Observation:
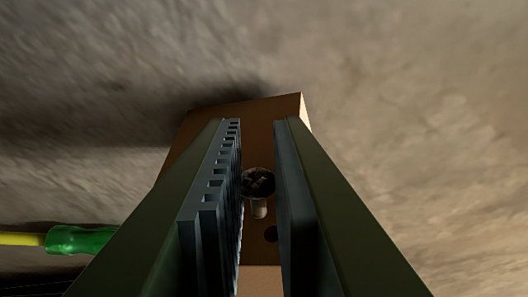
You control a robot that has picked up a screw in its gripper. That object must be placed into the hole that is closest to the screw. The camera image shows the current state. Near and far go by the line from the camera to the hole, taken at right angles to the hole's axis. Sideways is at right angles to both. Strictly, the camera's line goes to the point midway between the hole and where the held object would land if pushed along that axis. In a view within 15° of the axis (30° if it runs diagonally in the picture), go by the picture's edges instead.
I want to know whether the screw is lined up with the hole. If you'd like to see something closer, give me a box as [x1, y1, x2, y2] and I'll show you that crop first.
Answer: [200, 160, 320, 280]
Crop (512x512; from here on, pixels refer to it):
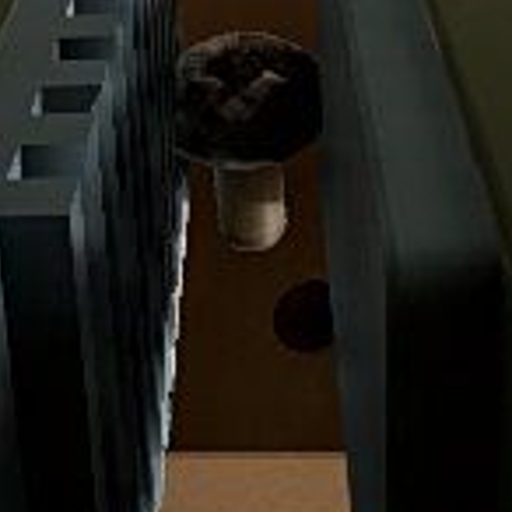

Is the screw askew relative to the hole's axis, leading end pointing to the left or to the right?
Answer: Left

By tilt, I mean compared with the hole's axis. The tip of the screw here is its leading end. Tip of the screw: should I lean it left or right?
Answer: Right.

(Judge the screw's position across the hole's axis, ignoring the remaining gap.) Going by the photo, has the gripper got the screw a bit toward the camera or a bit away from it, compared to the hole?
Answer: A bit toward the camera, 2 mm.

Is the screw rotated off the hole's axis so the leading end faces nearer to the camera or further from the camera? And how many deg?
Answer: Nearer, 2°

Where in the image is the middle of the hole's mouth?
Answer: [310, 315]

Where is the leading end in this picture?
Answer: [252, 228]

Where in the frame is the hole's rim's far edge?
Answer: [294, 285]

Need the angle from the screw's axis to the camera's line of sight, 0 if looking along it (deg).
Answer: 41°

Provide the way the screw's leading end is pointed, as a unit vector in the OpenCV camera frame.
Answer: [0.05, 0.80, 0.60]

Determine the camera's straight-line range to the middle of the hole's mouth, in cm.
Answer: 9.9 cm

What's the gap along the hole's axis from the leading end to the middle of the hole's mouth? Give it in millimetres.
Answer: 15 mm

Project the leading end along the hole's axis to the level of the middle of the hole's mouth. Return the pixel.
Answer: [316, 345]

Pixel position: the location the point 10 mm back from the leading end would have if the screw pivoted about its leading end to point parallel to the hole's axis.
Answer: [202, 134]
